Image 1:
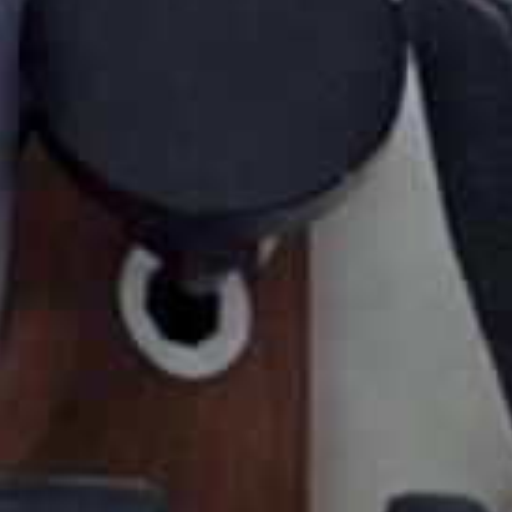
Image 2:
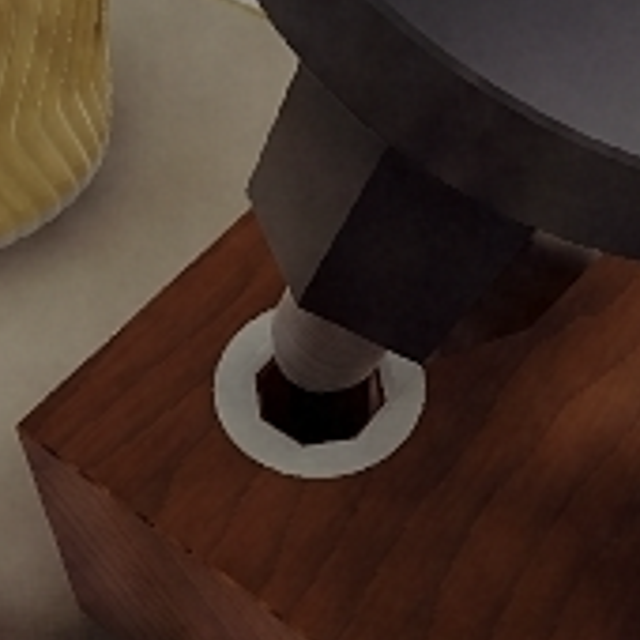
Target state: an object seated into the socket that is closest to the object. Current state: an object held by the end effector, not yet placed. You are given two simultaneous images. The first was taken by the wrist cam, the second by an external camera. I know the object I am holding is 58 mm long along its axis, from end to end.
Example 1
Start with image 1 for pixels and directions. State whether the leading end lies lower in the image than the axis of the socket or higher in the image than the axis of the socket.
higher

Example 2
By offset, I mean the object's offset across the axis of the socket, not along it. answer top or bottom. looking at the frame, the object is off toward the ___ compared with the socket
top

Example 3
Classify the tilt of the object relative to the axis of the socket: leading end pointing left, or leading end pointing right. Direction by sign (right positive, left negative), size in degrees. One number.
19.2

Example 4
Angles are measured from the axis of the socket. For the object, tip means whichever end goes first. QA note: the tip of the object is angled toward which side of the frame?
Right

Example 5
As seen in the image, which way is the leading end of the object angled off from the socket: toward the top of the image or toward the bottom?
bottom
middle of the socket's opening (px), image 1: x=185, y=299
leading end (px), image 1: x=198, y=268
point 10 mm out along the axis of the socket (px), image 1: x=209, y=274
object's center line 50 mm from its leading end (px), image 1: x=208, y=68
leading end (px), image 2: x=314, y=354
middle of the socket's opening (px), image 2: x=319, y=382
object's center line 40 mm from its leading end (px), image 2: x=494, y=77
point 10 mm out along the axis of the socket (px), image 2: x=319, y=316
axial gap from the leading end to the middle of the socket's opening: 7 mm
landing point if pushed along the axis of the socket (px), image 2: x=314, y=398
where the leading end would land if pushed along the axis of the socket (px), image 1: x=182, y=286
